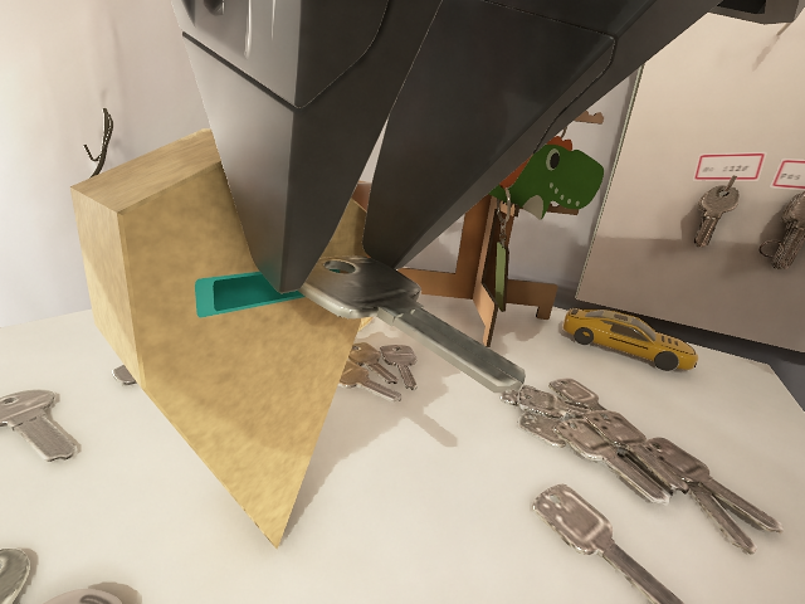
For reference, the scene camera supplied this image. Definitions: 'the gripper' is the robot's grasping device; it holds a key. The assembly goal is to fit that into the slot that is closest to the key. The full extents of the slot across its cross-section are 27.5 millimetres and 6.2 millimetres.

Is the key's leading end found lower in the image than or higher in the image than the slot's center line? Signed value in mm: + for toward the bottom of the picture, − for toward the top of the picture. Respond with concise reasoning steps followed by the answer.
Leading end at (323, 261), slot at (279, 285)
Gap along the axis ≈ 7.0 mm
Pushed straight in, it lands at (303, 253)
Its miss has a component of 39.5 px toward the top of the picture
Scale that way ≈ 4.52 px/mm
Offset = 39.5 / 4.52 = 8.7 mm
Answer: -8.7

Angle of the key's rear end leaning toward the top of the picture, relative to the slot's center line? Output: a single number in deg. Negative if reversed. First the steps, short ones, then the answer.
Leading end at (323, 261)
30 mm back along its center line: (431, 329)
If it were straight, that would be at (437, 304)
The difference has a component of 25.0 px toward the bottom of the picture
At about 6.02 px/mm, that's 25.0 / 6.02 = 4.2 mm
Its rear end leans asin(4.2 / 30) = 8° that way, so its leading end points toward the top of the picture
Answer: -8

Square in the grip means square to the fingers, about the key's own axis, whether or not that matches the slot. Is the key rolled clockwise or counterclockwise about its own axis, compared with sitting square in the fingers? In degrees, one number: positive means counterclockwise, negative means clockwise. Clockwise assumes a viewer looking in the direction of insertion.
-2

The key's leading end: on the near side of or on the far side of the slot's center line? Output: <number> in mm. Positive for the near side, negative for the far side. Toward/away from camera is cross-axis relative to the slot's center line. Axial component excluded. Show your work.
Leading end at (323, 261), slot at (279, 285)
Gap along the axis ≈ 7.0 mm
Pushed straight in, it lands at (303, 253)
Its miss has a component of 8.9 px to the far side
Scale that way ≈ 3.82 px/mm
Offset = 8.9 / 3.82 = 2.3 mm
Answer: -2.3

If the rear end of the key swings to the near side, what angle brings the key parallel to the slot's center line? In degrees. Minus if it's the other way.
4

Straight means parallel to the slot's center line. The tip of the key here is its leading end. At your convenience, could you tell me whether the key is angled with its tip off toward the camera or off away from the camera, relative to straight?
Toward
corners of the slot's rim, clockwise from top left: (212, 280), (330, 265), (329, 289), (214, 311)
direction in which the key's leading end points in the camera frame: [-0.73, -0.45, 0.52]
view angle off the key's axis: 44°
